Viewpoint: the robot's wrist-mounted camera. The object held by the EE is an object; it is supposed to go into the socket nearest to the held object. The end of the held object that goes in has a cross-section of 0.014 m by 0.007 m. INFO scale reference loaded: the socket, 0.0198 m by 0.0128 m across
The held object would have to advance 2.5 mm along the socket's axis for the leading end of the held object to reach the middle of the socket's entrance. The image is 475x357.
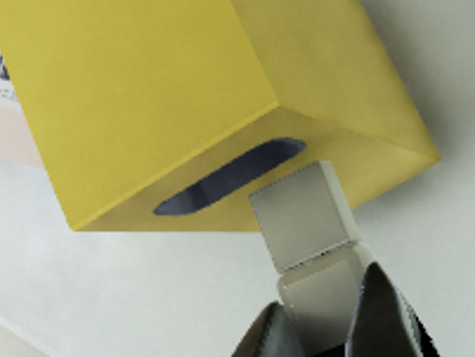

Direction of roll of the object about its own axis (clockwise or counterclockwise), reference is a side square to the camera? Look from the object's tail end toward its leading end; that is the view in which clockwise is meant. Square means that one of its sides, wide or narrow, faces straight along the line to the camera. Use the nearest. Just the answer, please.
counterclockwise
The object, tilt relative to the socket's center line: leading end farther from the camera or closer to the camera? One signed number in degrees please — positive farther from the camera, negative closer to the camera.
-1
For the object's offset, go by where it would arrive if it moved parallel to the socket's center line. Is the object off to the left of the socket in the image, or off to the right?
It's off to the right.
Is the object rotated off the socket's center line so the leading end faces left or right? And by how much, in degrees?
4 deg right
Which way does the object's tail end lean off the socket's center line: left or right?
left
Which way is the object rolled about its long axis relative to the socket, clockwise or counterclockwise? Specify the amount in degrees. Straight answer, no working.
4 deg counterclockwise
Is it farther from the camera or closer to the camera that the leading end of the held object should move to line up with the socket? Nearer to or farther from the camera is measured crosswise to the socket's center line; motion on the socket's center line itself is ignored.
closer
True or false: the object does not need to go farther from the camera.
True
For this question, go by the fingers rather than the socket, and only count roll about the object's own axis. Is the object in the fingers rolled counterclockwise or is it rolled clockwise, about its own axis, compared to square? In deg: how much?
1 deg counterclockwise
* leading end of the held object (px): [288, 177]
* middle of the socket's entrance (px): [230, 178]
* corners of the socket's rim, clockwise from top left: [150, 211], [271, 138], [307, 147], [194, 213]
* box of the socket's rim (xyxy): [150, 138, 307, 213]
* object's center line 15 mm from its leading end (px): [328, 278]
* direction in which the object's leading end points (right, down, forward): [-0.36, -0.92, 0.11]
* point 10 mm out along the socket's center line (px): [260, 244]
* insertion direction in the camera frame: [-0.43, -0.89, 0.13]
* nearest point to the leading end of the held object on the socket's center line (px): [237, 195]
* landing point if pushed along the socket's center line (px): [281, 161]
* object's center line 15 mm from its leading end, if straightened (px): [335, 274]
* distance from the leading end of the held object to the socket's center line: 0.0081 m
